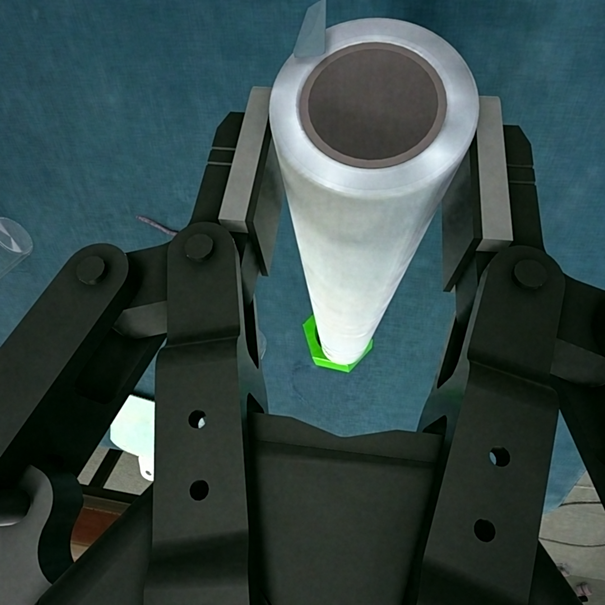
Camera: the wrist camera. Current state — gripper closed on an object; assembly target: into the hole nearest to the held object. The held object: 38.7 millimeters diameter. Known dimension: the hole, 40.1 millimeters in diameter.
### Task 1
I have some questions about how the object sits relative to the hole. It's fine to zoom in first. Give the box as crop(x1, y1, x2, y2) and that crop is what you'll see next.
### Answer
crop(290, 270, 440, 420)
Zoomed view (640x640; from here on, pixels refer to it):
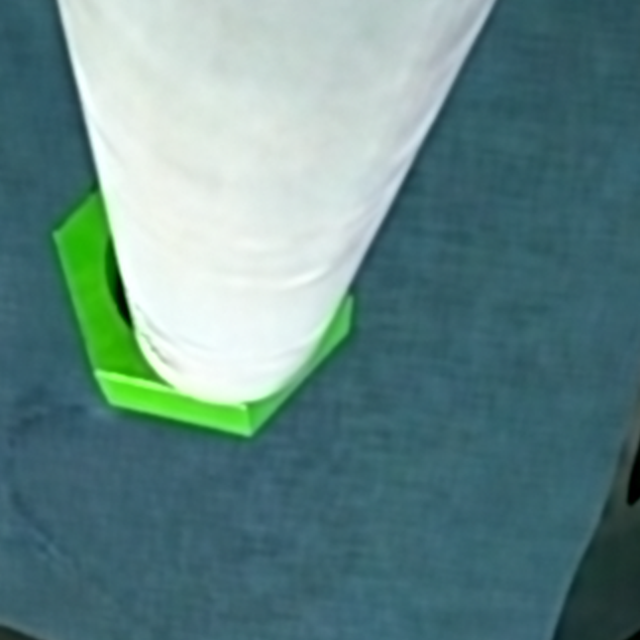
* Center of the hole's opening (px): [200, 263]
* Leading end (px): [228, 308]
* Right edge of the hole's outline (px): [297, 259]
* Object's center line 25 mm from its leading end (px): [230, 289]
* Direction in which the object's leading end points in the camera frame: [0.08, 0.24, 0.97]
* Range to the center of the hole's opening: 38.4 cm

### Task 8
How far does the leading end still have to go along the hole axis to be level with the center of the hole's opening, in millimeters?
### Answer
Hard to tell from nearly end-on: roughly 0 to 17 mm. A look from the side would help.
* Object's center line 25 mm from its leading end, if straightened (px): [223, 278]
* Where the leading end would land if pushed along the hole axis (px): [228, 312]

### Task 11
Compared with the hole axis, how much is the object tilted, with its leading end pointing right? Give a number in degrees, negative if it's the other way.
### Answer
-2.8

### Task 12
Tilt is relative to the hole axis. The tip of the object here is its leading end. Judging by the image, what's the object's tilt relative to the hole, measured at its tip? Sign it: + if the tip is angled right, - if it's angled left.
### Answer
-2.8°

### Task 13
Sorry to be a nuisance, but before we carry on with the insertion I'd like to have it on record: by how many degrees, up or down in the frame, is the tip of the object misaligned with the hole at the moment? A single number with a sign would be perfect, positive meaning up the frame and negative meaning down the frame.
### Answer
+4.9°

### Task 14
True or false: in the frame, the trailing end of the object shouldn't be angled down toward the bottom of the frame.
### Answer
True

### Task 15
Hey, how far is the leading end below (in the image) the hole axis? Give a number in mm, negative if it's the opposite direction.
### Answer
10.8

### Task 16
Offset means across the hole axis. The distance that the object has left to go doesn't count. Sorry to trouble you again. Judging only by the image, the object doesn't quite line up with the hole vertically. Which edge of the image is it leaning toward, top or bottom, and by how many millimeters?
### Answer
Bottom, 10.8 mm
